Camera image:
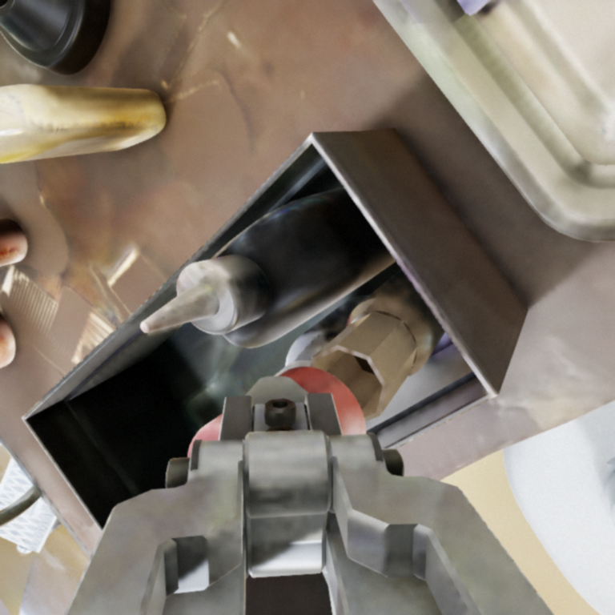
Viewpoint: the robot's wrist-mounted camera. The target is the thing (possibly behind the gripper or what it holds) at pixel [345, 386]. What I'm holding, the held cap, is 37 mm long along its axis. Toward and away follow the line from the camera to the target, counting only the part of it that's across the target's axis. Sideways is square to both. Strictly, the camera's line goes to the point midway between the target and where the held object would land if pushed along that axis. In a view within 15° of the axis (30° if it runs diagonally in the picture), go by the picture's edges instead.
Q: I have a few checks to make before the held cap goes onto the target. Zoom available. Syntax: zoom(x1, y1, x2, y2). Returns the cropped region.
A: zoom(270, 310, 450, 490)
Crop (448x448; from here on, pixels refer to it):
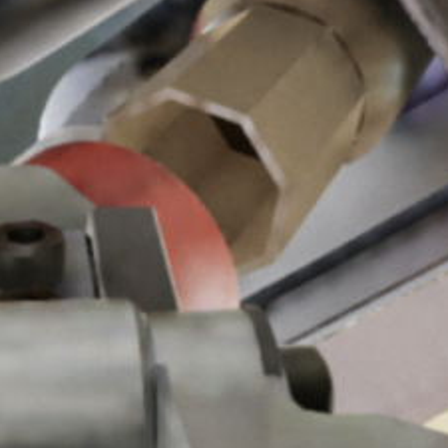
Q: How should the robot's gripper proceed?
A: Swing the held cap's tail end 5 degrees right, pivoting on its leading end. Shift the held cap 4 mm to the near side. Then guide it straight on.
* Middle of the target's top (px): (187, 190)
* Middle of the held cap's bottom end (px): (113, 271)
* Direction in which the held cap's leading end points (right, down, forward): [0.50, -0.23, 0.84]
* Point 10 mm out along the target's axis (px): (154, 226)
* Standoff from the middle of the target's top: 17 mm
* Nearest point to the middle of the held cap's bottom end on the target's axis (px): (131, 252)
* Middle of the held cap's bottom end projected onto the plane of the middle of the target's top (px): (170, 208)
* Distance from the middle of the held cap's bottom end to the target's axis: 4 mm
